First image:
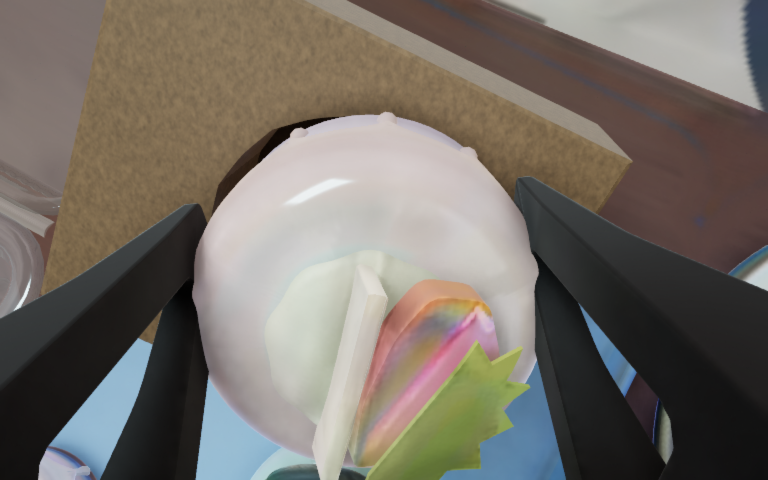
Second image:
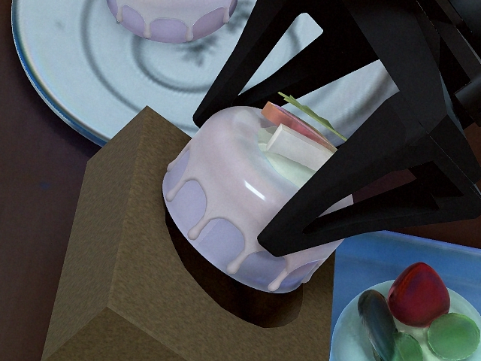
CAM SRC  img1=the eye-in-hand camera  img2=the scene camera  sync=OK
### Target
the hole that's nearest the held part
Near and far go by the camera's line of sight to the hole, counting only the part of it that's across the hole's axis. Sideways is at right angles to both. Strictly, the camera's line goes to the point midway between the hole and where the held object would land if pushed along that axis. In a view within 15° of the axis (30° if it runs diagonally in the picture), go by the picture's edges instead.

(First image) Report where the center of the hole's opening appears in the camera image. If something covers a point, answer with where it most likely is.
(344, 257)
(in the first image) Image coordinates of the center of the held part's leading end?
(370, 258)
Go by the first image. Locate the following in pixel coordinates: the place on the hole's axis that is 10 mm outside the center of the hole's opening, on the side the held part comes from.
(336, 275)
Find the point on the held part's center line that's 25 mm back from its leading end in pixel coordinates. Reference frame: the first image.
(368, 306)
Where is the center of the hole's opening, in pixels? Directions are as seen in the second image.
(235, 250)
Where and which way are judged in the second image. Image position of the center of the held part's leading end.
(234, 227)
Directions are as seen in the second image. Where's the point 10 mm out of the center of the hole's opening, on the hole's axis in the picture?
(252, 236)
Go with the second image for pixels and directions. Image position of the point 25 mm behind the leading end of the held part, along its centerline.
(273, 182)
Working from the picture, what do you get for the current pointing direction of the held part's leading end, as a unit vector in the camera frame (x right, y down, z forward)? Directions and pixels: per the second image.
[-0.58, 0.68, 0.46]
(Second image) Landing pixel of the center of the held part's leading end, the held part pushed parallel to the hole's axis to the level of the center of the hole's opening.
(226, 234)
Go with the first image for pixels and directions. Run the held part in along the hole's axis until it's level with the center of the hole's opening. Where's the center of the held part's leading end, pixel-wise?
(373, 249)
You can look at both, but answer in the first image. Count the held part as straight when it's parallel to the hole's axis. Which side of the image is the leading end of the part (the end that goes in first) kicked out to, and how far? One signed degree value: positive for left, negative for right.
6°
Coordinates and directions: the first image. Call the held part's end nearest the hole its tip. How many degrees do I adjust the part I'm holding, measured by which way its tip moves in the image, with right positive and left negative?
6°
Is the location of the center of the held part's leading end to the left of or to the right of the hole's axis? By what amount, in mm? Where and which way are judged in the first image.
right, 5.8 mm
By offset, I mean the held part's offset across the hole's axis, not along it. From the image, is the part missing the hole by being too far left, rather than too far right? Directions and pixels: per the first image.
No
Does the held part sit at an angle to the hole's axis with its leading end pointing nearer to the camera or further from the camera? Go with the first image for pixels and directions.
further
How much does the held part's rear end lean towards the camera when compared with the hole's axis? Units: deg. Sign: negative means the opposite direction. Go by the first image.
5
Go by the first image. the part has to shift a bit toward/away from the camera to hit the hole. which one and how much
away, 4.8 mm
